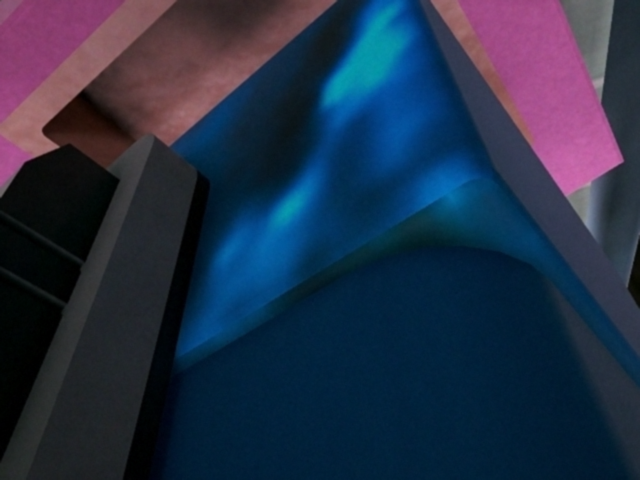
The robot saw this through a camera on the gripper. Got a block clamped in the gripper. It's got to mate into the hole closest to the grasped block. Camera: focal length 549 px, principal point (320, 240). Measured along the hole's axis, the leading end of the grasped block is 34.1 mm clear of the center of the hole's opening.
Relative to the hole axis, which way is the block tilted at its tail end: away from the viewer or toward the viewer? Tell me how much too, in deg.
toward, 3°
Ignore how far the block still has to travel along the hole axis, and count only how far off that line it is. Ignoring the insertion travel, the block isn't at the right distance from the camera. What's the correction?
Bring it closer to the camera.
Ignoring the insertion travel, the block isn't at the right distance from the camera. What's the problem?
It's too far from the camera.
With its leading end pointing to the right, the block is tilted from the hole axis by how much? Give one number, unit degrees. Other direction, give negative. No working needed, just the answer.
9
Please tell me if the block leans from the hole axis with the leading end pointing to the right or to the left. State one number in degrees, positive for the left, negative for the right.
-9
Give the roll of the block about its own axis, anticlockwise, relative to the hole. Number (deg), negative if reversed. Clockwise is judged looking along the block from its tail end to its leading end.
3
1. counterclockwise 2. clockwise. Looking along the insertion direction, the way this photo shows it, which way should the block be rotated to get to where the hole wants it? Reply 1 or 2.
2
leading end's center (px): (345, 262)
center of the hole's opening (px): (295, 137)
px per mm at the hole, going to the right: 5.1
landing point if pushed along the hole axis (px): (309, 141)
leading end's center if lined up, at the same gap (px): (328, 258)
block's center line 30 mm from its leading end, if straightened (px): (399, 444)
